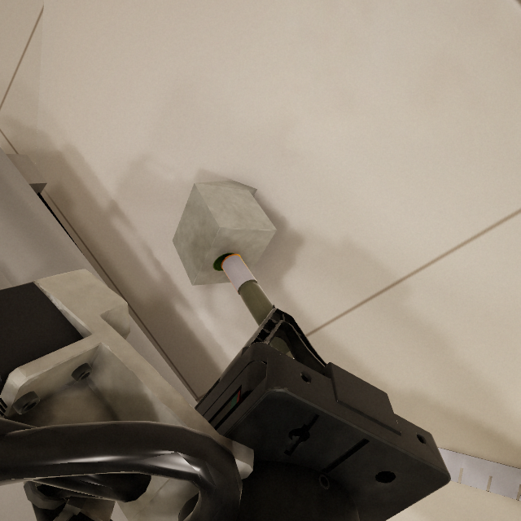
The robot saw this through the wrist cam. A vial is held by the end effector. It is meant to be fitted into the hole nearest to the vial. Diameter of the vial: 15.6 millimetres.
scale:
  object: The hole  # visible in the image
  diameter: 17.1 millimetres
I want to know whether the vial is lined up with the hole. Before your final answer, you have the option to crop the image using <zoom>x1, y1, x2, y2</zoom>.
<zoom>170, 220, 270, 320</zoom>
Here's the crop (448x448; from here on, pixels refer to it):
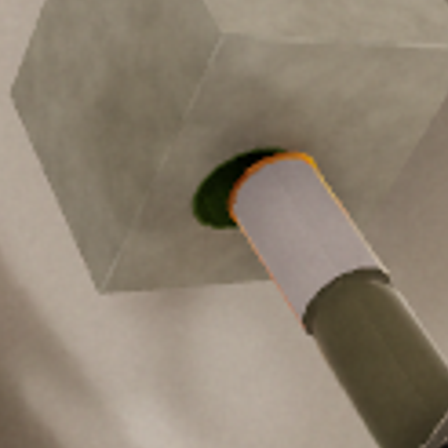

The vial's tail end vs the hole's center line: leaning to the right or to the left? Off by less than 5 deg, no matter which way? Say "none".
none

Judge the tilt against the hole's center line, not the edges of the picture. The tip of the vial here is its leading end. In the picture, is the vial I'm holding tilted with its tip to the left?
Yes

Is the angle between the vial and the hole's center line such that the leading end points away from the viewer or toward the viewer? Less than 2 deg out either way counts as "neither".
away

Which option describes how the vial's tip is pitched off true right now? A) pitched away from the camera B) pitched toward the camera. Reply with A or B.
A
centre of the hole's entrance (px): [246, 189]
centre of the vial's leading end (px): [273, 190]
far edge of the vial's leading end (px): [288, 216]
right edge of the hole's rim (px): [295, 162]
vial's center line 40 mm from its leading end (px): [393, 374]
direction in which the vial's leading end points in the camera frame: [-0.48, -0.65, 0.59]
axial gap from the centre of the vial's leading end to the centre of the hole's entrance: 2 mm
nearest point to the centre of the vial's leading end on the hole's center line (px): [250, 196]
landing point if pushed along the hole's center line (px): [269, 182]
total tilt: 5.0 deg
